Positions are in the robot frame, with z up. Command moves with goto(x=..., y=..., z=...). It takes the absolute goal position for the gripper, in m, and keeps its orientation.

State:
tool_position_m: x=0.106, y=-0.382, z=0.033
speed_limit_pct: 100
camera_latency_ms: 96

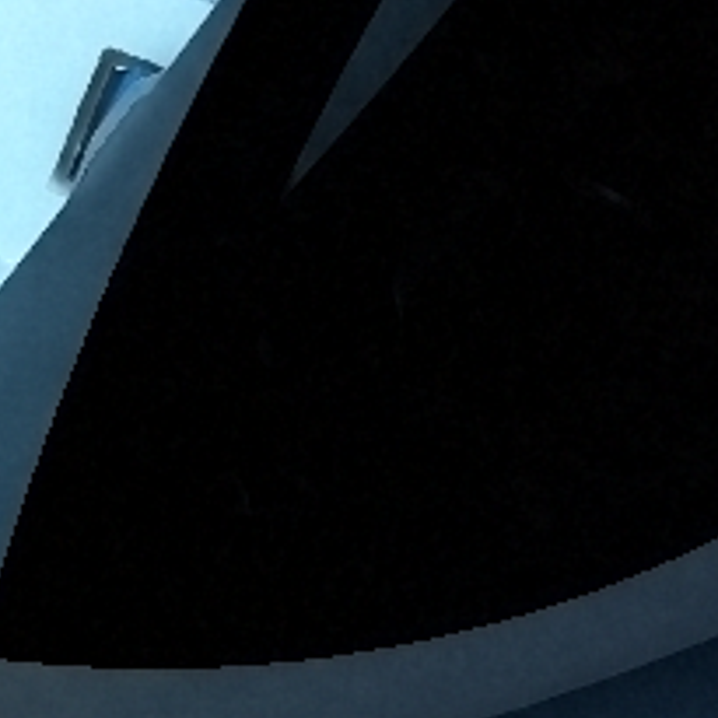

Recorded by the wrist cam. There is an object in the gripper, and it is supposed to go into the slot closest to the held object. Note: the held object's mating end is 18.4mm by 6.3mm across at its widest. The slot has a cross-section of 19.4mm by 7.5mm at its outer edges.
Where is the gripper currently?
x=0.106, y=-0.382, z=0.033
